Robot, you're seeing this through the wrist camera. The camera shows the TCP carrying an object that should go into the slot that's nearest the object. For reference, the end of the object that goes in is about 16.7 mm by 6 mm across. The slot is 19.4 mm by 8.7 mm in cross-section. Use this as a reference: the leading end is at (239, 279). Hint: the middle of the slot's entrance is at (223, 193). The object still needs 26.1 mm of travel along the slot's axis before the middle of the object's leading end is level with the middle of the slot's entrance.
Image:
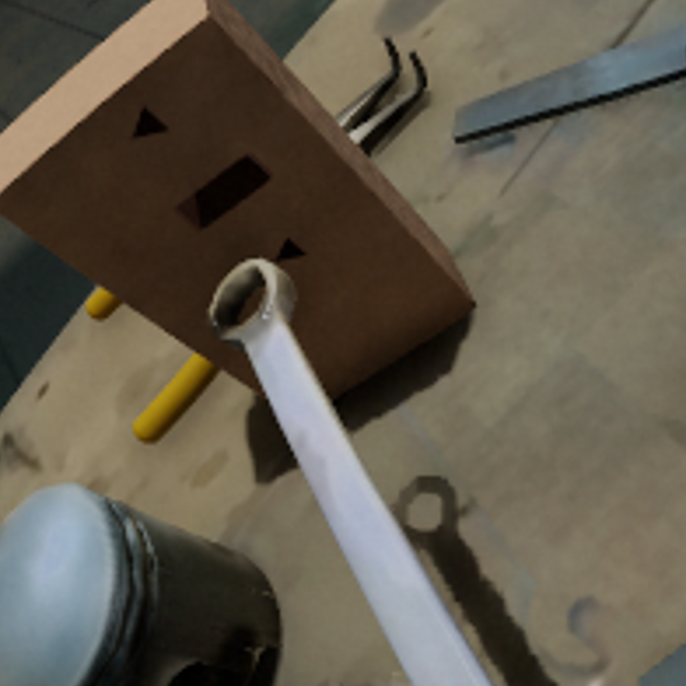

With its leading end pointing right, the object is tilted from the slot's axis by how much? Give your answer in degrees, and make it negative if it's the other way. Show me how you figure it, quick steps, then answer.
Leading end at (239, 279)
50 mm back along its center line: (336, 473)
If it were straight, that would be at (294, 507)
The difference has a component of 48.7 px right
At about 6.82 px/mm, that's 48.7 / 6.82 = 7.1 mm
Its tail end leans asin(7.1 / 50) = 8° that way, so its leading end points left
Answer: -8
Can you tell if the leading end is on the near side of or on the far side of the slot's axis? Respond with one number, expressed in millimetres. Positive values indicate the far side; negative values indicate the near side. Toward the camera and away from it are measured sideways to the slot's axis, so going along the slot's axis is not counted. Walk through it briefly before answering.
Leading end at (239, 279), slot at (223, 193)
Gap along the axis ≈ 26.1 mm
Pushed straight in, it lands at (220, 196)
Its miss has a component of 2.2 px to the far side
Scale that way ≈ 3.73 px/mm
Offset = 2.2 / 3.73 = 0.6 mm
Answer: 0.6
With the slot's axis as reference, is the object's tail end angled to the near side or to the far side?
Near side
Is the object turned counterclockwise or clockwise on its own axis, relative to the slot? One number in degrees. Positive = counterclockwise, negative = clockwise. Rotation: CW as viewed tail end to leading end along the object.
4
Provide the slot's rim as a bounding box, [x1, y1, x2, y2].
[176, 154, 272, 230]
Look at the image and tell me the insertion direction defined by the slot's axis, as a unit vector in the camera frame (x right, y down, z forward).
[-0.25, -0.66, 0.71]
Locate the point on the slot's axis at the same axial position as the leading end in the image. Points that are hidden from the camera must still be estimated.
(243, 276)
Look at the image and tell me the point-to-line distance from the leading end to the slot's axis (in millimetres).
1.0 mm
